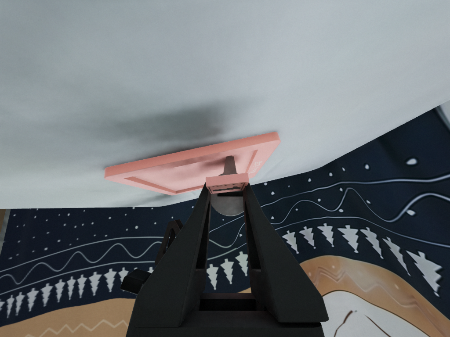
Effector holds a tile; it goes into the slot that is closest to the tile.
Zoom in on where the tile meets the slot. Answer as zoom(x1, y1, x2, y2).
zoom(190, 140, 290, 240)
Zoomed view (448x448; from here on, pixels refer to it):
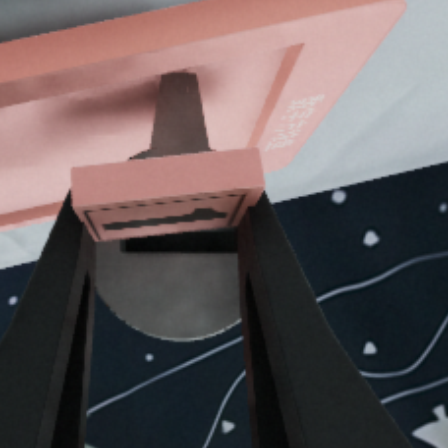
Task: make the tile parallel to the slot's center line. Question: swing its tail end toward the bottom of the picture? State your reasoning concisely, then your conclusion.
Leading end at (166, 217)
30 mm back along its center line: (167, 176)
If it were straight, that would be at (164, 189)
The difference has a component of 12.7 px toward the top of the picture
At about 6.4 px/mm, that's 12.7 / 6.4 = 2.0 mm
Its tail end leans asin(2.0 / 30) = 4° that way, so its leading end points toward the bottom of the picture
So: Yes
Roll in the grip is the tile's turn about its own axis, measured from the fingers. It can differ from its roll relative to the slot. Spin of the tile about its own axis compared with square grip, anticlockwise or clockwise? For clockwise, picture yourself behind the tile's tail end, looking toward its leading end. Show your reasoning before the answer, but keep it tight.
Across its leading end, its midline runs from (92, 225) to (241, 209)
Square in the fingers, that would run from (91, 218) to (241, 217)
So it's rolled about 6° anticlockwise
So: Anticlockwise
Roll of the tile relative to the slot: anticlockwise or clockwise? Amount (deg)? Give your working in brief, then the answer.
Across its leading end, its midline runs from (92, 225) to (241, 209)
Matched to the slot, that would run from (91, 217) to (241, 217)
So it's rolled about 6° anticlockwise
So: Anticlockwise, 6°
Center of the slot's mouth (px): (180, 237)
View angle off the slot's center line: 6°
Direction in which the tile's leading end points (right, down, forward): [0.01, 0.35, 0.94]
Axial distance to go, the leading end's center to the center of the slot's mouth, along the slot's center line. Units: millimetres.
Unclear from nearly end-on: about 33 to 50 mm. A look from the side would help.
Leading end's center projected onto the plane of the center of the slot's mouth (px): (168, 238)
